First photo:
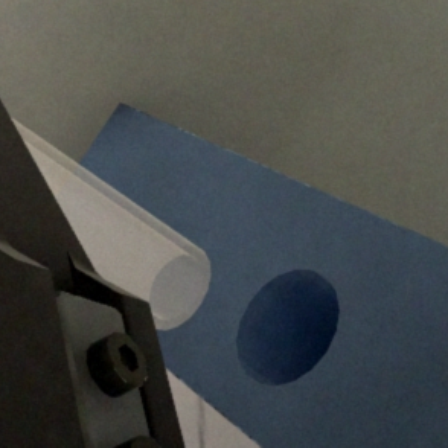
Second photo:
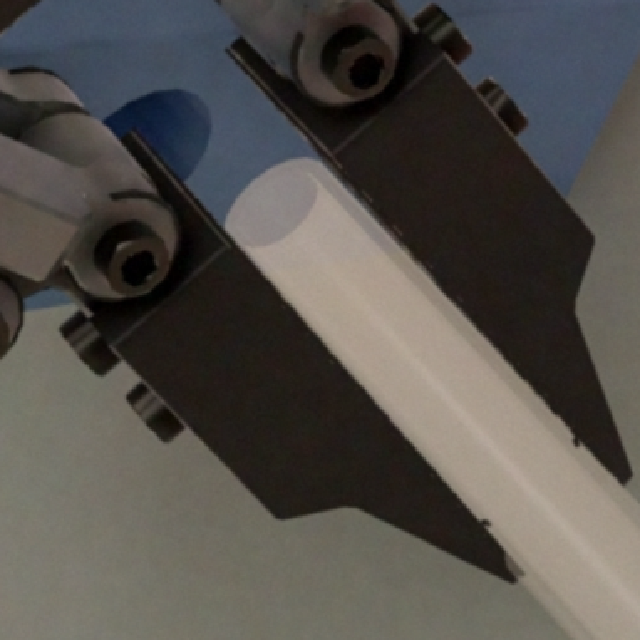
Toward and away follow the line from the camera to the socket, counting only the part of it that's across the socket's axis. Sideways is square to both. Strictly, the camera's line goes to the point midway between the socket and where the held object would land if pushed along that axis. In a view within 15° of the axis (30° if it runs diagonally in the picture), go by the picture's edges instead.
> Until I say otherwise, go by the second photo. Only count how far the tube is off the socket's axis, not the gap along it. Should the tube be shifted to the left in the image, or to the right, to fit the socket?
It should be shifted to the left.
